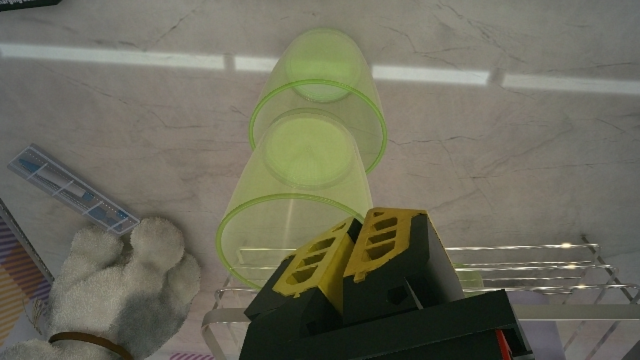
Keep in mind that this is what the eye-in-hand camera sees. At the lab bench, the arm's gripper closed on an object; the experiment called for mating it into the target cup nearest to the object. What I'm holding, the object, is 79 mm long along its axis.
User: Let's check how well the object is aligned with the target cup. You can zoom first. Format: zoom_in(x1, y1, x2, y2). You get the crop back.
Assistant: zoom_in(160, 30, 450, 320)
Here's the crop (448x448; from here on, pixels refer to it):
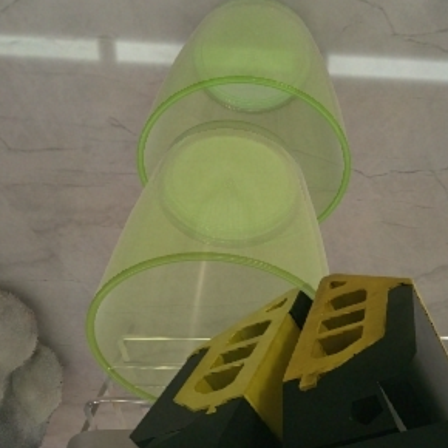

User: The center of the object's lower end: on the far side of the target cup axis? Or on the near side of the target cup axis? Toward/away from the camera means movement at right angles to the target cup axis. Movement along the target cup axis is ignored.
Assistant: near side

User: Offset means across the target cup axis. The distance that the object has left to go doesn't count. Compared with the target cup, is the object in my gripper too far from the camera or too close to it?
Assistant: It's too close to the camera.

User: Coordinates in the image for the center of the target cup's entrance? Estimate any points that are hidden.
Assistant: [243, 171]

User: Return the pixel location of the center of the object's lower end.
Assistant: [231, 178]

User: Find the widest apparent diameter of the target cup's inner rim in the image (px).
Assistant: 202 px

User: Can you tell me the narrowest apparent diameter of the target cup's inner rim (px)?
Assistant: 158 px

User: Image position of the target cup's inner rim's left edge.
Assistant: [142, 162]

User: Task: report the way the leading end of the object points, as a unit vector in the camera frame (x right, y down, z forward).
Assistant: [0.05, -0.67, 0.74]

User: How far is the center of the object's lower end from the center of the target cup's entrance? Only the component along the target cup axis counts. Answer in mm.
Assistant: 9 mm

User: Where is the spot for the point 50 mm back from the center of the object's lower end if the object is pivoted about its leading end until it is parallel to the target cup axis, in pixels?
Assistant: [220, 277]

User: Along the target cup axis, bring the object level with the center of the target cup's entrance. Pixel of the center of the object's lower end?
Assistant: [232, 164]
